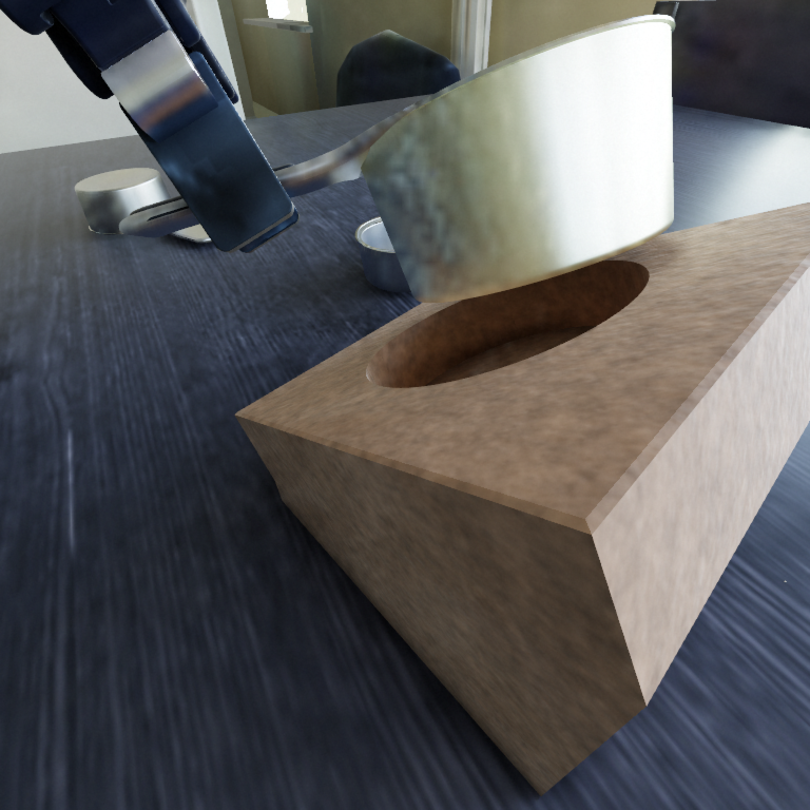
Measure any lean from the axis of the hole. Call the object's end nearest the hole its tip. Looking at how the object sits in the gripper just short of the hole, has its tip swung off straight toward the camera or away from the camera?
Its tip has swung 2.7° toward the camera.
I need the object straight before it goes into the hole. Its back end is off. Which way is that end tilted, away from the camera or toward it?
Away from the camera.
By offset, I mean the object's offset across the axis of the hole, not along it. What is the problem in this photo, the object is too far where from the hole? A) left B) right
B
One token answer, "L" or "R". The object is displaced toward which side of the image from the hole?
R
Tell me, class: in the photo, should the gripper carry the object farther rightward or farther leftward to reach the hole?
It should carry it farther leftward.
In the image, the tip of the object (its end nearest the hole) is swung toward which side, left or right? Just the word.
left
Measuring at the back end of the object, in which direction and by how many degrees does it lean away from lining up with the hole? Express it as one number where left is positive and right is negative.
-4.1°
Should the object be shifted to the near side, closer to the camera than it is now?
Yes
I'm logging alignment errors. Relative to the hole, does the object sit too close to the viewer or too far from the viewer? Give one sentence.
It sits too far from the viewer.
